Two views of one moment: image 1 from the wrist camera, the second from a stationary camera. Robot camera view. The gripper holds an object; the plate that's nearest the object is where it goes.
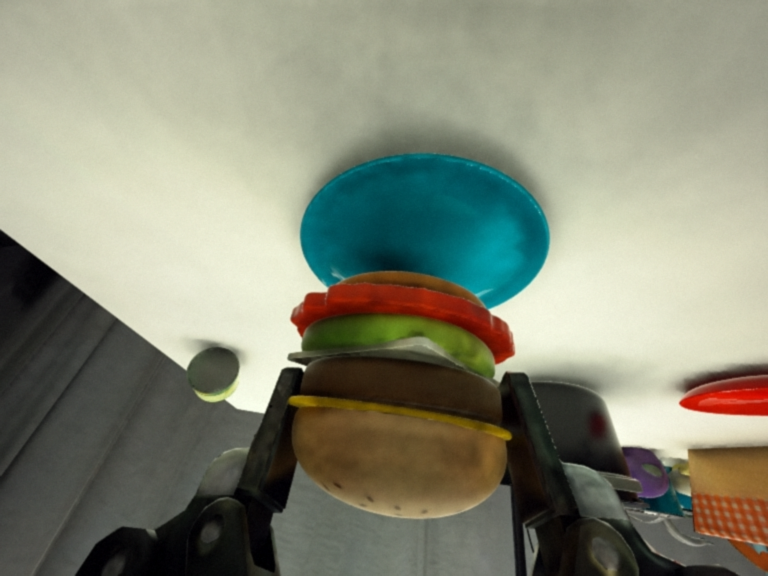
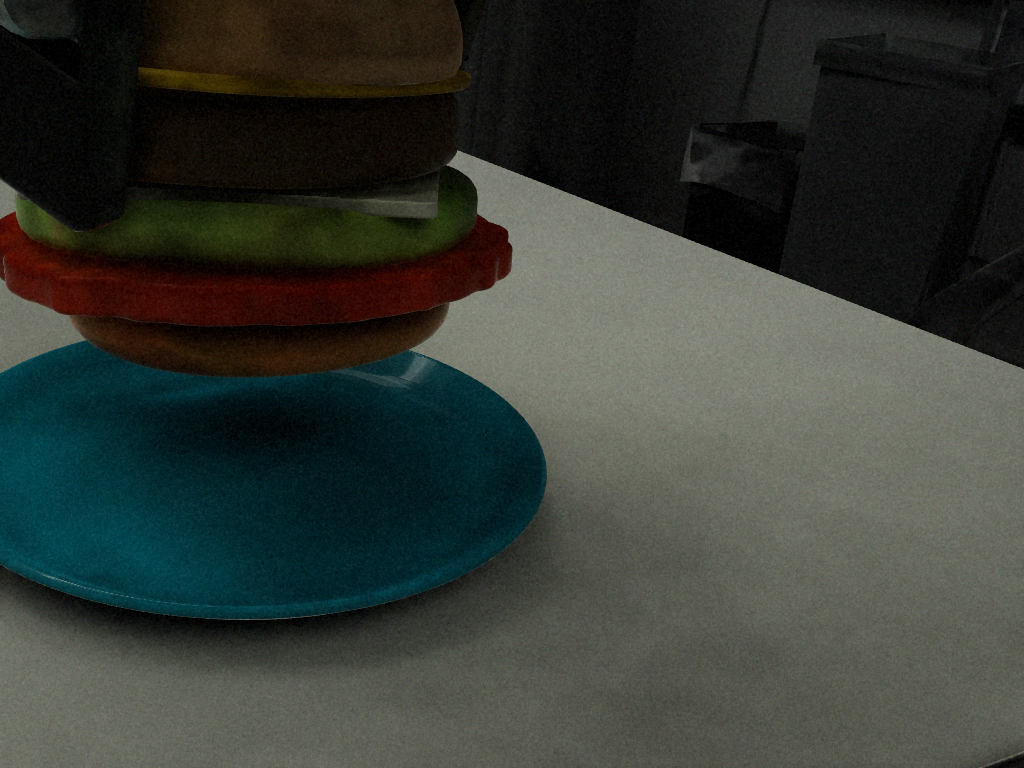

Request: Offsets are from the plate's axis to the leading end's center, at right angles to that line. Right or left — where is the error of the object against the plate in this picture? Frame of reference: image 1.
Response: Left
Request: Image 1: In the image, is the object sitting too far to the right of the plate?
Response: No
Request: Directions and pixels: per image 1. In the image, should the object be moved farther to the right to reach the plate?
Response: Yes
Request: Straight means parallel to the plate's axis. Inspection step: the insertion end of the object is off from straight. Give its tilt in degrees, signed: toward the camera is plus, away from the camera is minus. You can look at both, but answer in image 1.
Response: 5.6°
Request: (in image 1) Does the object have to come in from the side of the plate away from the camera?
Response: Yes
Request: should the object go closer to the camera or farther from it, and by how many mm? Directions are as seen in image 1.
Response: closer to the camera, 4 mm
